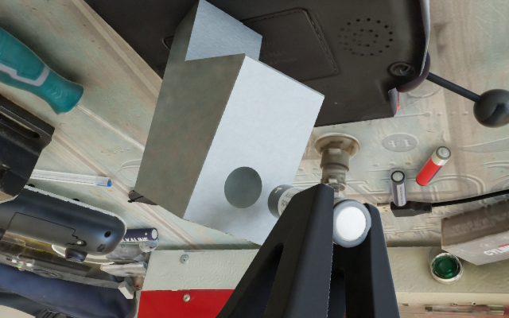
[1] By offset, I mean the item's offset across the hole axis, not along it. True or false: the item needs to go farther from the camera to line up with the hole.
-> False
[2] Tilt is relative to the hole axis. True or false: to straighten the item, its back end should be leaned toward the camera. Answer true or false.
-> false
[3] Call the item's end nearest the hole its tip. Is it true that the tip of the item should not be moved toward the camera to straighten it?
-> No
